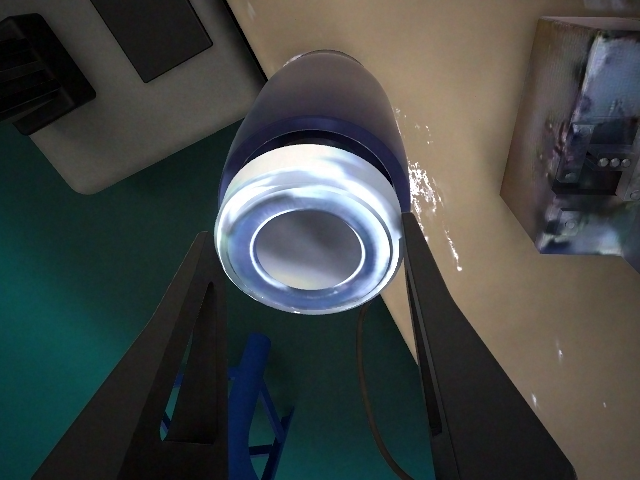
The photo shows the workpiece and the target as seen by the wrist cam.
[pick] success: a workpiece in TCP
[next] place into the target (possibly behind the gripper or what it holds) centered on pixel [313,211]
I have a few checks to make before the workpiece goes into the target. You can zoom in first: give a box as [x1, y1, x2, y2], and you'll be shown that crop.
[110, 10, 480, 380]
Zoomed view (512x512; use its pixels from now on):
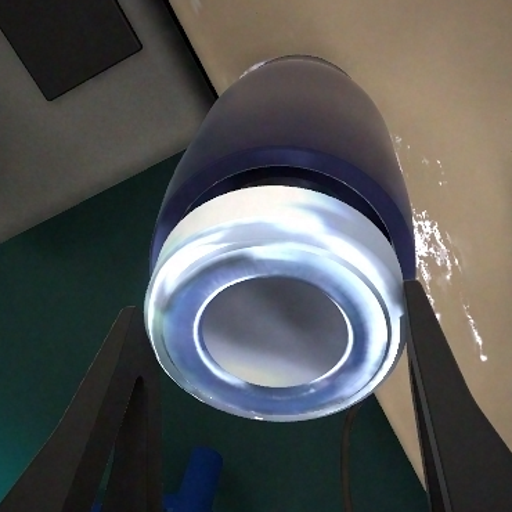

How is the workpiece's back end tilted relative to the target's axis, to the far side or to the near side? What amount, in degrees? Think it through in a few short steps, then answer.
If it were straight, the workpiece would be seen about 28° from end-on
It's seen about 38° from end-on
Its back end leans 38 - 28 = 10° to the far side, so its leading end points to the near side
Answer: 10° to the far side

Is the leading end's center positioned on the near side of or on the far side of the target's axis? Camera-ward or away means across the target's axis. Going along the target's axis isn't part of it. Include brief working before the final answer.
Leading end at (278, 297), target at (282, 279)
Gap along the axis ≈ 17.7 mm
Pushed straight in, it lands at (282, 265)
Its miss has a component of 13.1 px to the near side
Scale that way ≈ 3.36 px/mm
Offset = 13.1 / 3.36 = 3.9 mm
Answer: Near side
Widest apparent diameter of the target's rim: 231 px
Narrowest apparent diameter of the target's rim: 207 px
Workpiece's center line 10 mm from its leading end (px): (276, 323)
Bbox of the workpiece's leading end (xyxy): [155, 186, 403, 384]
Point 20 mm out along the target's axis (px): (277, 315)
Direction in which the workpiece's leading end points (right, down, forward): [0.04, -0.64, 0.77]
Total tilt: 10°
